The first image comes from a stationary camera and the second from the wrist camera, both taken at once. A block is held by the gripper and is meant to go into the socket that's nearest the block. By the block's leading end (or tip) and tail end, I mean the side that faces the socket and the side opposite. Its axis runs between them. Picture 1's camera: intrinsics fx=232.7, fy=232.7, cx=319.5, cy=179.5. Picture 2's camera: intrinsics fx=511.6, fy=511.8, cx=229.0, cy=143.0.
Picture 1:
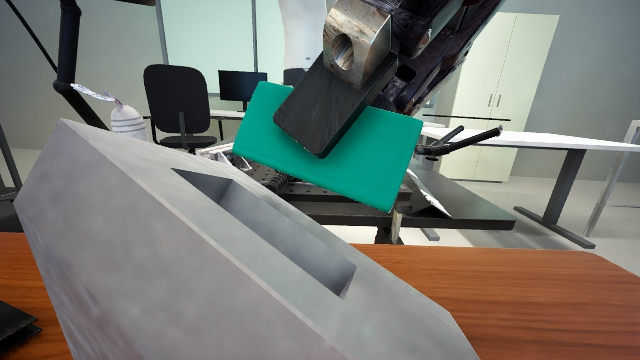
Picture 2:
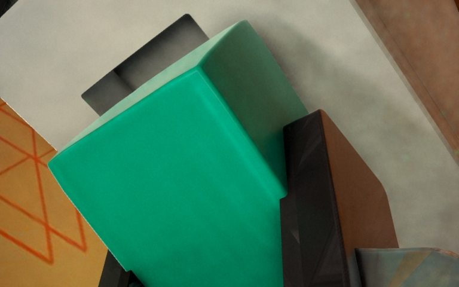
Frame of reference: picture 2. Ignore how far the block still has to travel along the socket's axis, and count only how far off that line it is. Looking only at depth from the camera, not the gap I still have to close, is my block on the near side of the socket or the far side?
It's on the near side.

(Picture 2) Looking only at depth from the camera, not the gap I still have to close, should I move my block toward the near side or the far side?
Toward the far side.

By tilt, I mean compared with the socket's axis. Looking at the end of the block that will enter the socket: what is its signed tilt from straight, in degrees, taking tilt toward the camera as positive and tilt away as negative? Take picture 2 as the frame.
-7°

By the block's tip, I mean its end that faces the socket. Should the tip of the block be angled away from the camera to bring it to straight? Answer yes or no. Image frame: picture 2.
no

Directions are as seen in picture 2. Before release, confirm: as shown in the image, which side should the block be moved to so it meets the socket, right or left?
Left

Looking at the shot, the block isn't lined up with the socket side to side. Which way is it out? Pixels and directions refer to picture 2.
Right

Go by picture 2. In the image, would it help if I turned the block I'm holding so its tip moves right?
No

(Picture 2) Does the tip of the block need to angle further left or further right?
Further left

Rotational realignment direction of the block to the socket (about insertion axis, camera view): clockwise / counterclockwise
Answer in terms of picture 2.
counterclockwise
